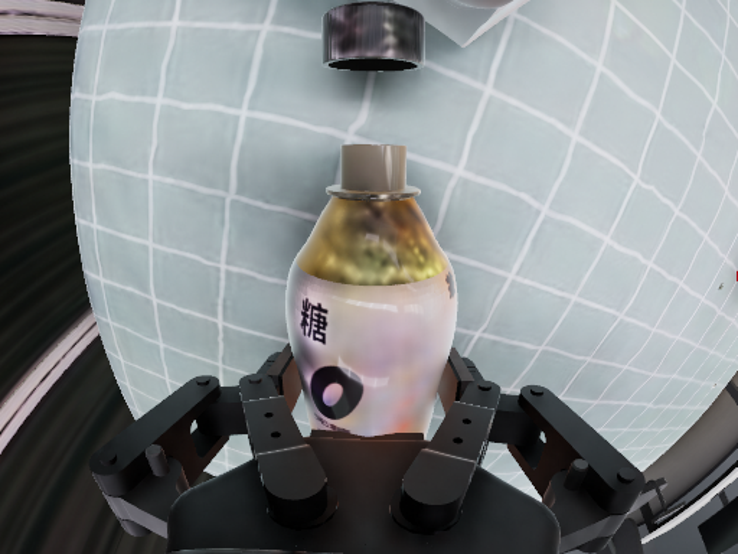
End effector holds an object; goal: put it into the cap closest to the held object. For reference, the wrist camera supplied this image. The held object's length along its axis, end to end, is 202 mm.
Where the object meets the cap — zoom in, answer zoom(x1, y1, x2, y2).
zoom(200, 0, 630, 430)
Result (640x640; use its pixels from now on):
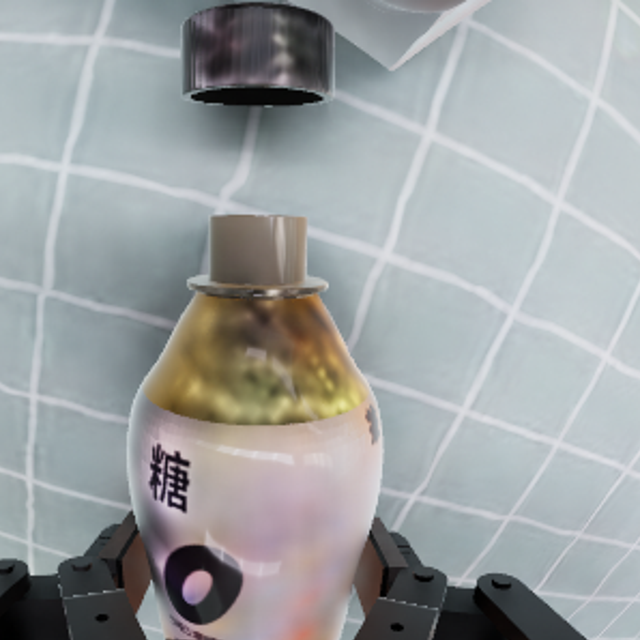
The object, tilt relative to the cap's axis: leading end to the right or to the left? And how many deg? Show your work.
Leading end at (258, 215)
50 mm back along its center line: (256, 421)
If it were straight, that would be at (256, 412)
The difference has a component of 0.0 px to the left
At about 3.92 px/mm, that's 0.0 / 3.92 = 0.0 mm
Its back end leans asin(0.0 / 50) = 0° that way
Answer: 0 deg
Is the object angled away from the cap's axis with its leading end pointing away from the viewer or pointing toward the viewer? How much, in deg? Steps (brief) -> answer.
If it were straight, the object would be seen about 96° from end-on
It's seen about 89° from end-on
Its back end leans 96 - 89 = 7° toward the viewer, so its leading end points away from the viewer
Answer: away, 7 deg
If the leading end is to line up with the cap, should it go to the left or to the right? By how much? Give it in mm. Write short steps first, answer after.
Leading end at (258, 215), cap at (257, 96)
Gap along the axis ≈ 26.6 mm
Pushed straight in, it lands at (258, 99)
Its miss has a component of 1.8 px to the right
Scale that way ≈ 4.75 px/mm
Offset = 1.8 / 4.75 = 0.4 mm
Answer: left, 0.4 mm
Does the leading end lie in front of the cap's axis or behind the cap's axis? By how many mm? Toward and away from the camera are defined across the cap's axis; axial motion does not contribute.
Unclear from this view: probably between 6.0 mm in front and 8.0 mm behind. I'd look again from closer, or from another side.
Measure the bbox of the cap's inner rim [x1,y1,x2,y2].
[190, 86, 323, 104]
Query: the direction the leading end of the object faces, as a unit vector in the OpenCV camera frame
[0.00, -0.92, -0.39]
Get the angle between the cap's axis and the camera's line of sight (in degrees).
81 deg
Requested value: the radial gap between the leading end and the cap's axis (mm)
3.5 mm
